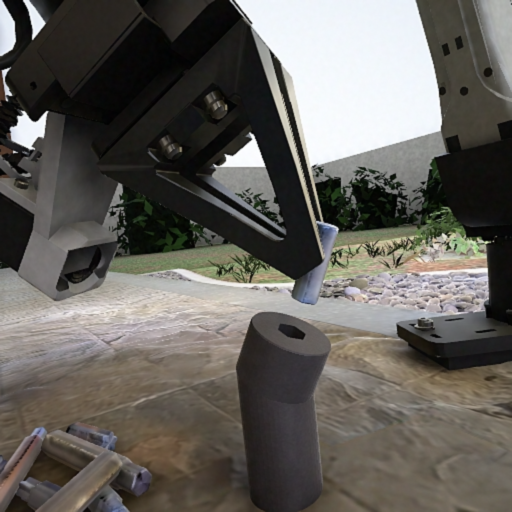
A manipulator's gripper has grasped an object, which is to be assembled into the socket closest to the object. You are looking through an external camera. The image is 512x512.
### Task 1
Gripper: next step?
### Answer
Swing the object's back end 4 degrees right, pivoting on its leading end. Then guide it straight in.

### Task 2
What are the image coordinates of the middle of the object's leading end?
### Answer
(304, 299)

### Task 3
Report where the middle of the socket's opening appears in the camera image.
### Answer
(291, 331)

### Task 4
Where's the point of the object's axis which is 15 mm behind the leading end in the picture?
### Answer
(314, 262)

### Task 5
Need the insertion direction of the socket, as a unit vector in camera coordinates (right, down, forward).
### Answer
[-0.29, 0.92, 0.25]

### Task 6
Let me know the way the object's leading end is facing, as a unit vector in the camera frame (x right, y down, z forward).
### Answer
[-0.24, 0.95, 0.21]

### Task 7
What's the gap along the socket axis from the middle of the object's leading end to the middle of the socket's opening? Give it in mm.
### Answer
14.0 mm

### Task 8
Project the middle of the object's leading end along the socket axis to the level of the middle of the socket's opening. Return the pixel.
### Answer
(292, 332)

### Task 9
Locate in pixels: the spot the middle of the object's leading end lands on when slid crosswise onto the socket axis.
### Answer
(303, 299)
